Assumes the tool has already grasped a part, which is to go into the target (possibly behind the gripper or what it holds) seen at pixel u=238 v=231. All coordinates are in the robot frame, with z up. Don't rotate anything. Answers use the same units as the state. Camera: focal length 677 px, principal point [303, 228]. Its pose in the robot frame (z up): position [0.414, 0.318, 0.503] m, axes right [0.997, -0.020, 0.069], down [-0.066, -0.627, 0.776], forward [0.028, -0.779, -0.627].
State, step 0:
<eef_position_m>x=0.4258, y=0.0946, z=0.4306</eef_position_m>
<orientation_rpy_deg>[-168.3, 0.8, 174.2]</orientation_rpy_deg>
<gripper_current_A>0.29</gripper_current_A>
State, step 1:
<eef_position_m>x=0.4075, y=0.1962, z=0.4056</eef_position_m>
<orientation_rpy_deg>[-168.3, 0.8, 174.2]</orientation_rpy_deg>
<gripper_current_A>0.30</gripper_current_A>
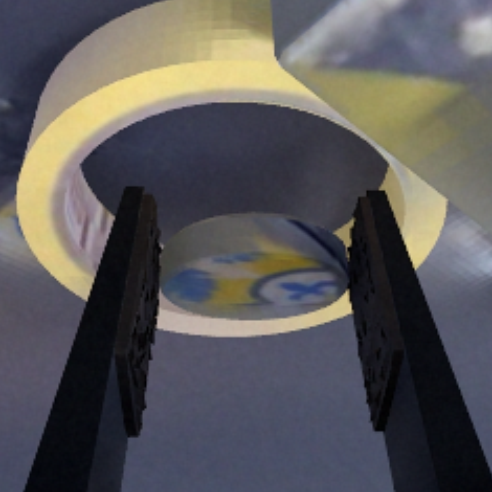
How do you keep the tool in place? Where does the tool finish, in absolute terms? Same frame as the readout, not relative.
x=0.4075, y=0.1962, z=0.4056
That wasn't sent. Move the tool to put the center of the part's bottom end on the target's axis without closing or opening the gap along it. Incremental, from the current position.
x=-0.0037, y=0.0015, z=0.0000
